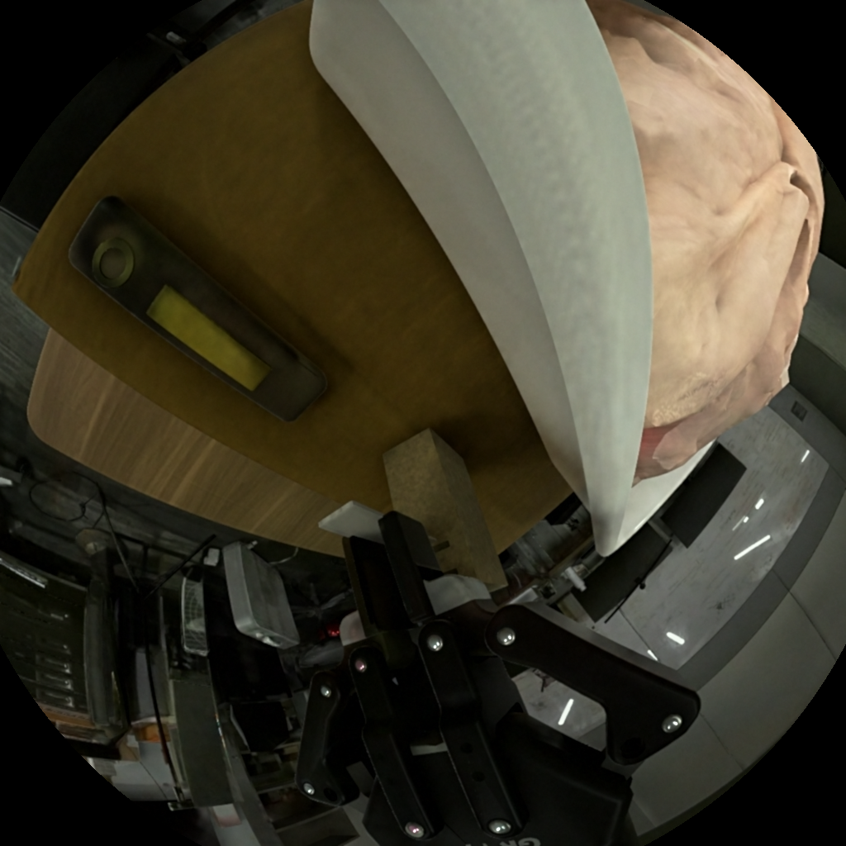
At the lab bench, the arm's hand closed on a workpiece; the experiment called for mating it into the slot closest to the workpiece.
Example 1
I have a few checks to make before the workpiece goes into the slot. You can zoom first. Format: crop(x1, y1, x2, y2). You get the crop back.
crop(330, 430, 480, 580)
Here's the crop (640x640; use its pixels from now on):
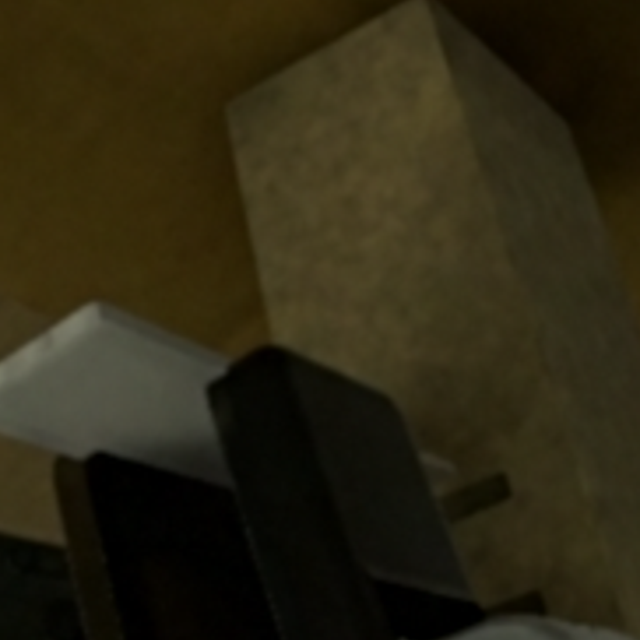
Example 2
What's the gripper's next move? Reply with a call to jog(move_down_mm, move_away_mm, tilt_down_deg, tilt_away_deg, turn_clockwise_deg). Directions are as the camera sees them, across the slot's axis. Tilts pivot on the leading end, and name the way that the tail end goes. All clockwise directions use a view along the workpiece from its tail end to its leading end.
jog(0.7, -2.8, 0, 0, 7)
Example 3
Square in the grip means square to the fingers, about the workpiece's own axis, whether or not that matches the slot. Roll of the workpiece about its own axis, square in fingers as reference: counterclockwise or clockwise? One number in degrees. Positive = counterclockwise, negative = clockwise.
1.2
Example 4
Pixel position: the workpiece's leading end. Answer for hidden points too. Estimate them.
(408, 495)
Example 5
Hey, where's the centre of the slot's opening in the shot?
(440, 513)
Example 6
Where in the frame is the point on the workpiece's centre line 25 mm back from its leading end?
(268, 448)
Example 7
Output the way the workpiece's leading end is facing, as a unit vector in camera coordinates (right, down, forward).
[0.50, 0.46, 0.73]
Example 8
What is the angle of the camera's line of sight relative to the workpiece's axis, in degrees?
31.1
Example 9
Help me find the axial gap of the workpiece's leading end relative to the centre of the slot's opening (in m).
0.0023
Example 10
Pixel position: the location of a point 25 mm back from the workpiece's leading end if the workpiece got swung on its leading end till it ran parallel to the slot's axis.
(268, 448)
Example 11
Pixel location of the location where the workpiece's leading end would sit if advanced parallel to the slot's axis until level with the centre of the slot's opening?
(419, 499)
